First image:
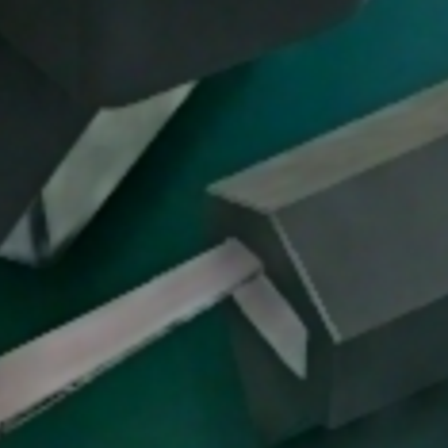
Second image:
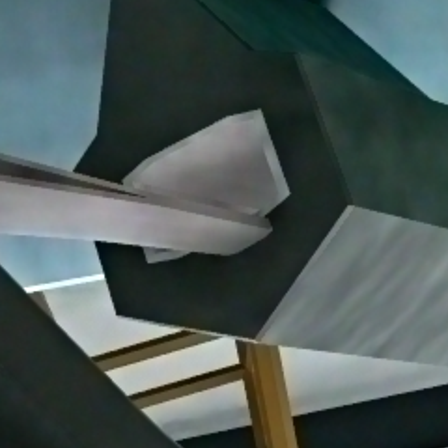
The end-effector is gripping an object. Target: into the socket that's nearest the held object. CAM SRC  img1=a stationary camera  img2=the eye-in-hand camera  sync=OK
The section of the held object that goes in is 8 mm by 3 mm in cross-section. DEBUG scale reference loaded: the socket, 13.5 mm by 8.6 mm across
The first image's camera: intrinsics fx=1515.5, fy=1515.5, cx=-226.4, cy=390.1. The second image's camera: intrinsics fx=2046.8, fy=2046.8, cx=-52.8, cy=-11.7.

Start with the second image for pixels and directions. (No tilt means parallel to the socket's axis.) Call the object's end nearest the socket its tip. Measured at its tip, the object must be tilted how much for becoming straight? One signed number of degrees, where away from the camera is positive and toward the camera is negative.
+5.2°
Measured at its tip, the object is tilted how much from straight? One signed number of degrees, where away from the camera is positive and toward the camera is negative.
-5.2°
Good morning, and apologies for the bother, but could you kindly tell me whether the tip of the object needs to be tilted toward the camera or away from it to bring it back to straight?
Away
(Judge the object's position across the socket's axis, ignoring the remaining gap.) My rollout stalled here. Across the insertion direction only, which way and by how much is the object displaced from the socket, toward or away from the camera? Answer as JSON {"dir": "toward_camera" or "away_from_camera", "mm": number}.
{"dir": "toward_camera", "mm": 5.7}
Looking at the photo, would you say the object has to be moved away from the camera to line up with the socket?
Yes
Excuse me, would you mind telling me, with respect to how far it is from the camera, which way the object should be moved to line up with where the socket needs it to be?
Farther from the camera
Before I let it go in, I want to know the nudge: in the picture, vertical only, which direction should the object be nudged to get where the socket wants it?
Up
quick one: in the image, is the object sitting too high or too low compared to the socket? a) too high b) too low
b
